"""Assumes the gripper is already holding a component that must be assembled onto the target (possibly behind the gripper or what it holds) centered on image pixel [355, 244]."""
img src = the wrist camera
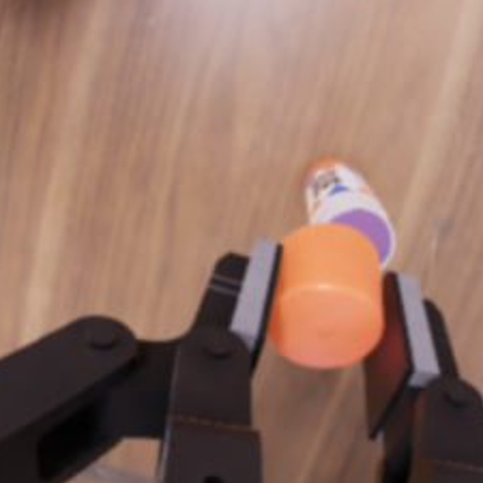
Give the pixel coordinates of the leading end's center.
[326, 266]

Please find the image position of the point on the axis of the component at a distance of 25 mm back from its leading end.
[323, 331]

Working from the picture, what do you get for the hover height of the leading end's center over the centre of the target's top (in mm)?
29.5 mm

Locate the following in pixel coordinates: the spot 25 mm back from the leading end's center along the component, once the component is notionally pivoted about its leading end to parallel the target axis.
[334, 304]

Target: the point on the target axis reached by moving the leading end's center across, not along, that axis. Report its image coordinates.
[369, 277]

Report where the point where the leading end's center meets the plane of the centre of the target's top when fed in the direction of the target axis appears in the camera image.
[320, 234]

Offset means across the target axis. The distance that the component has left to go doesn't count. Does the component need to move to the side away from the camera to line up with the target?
Yes

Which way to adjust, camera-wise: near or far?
Far.

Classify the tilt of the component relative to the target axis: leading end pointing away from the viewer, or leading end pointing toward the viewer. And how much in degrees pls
Toward, 15°

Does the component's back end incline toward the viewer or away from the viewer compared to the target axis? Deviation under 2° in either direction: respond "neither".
Away

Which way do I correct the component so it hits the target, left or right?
right

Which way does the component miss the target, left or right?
left
